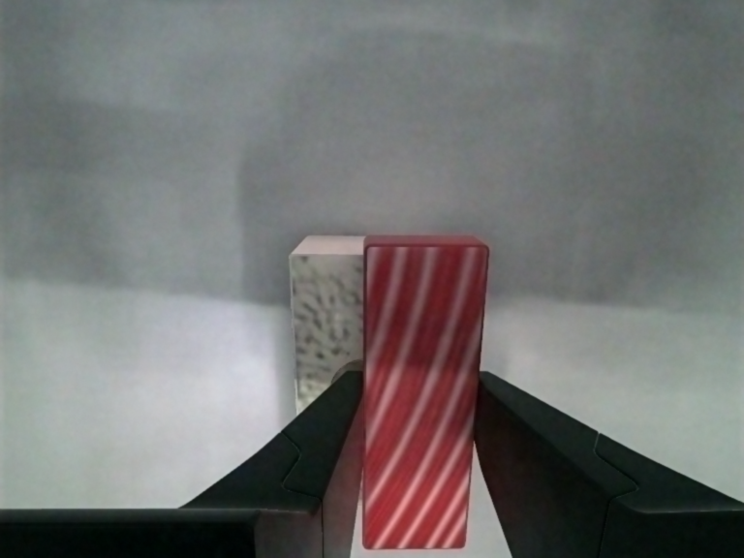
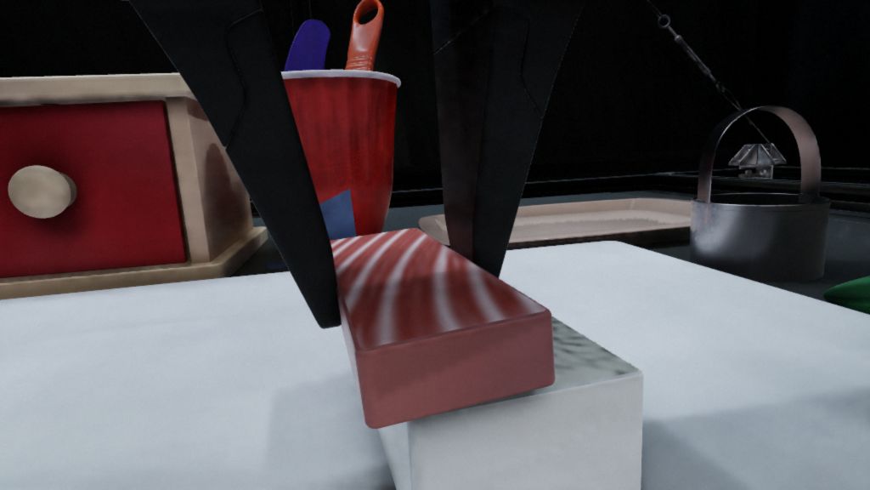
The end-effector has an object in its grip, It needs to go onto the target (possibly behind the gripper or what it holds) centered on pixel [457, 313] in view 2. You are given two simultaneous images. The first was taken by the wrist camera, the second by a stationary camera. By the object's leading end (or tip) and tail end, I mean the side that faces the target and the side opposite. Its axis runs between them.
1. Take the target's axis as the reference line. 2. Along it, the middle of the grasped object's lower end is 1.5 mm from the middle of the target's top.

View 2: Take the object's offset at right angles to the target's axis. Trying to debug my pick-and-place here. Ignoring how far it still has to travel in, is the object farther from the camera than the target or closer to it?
Closer

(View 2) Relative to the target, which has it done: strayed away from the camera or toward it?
toward

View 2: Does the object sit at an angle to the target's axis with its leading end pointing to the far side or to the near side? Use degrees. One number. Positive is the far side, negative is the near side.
1

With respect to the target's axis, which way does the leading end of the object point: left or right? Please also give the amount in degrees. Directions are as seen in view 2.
Right, 3 degrees

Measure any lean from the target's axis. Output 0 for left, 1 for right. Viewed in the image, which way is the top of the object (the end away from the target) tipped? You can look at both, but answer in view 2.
0

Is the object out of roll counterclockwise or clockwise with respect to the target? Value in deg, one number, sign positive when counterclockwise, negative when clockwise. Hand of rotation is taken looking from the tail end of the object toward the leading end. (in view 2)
0
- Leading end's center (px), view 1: (414, 387)
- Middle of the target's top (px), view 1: (367, 393)
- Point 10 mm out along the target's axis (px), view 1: (365, 416)
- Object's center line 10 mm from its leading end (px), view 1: (419, 410)
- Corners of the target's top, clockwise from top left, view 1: (287, 253), (449, 255), (435, 512), (299, 507)
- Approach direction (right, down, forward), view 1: [0.03, -0.28, 0.96]
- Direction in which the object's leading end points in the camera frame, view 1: [-0.02, -0.27, 0.96]
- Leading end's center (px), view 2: (405, 317)
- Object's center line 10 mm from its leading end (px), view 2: (399, 268)
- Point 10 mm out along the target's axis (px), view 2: (455, 266)
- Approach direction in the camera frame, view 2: [0.05, 0.98, 0.19]
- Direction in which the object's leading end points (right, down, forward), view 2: [0.11, 0.97, 0.21]
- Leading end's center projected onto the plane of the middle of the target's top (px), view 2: (406, 325)
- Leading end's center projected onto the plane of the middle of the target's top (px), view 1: (414, 384)
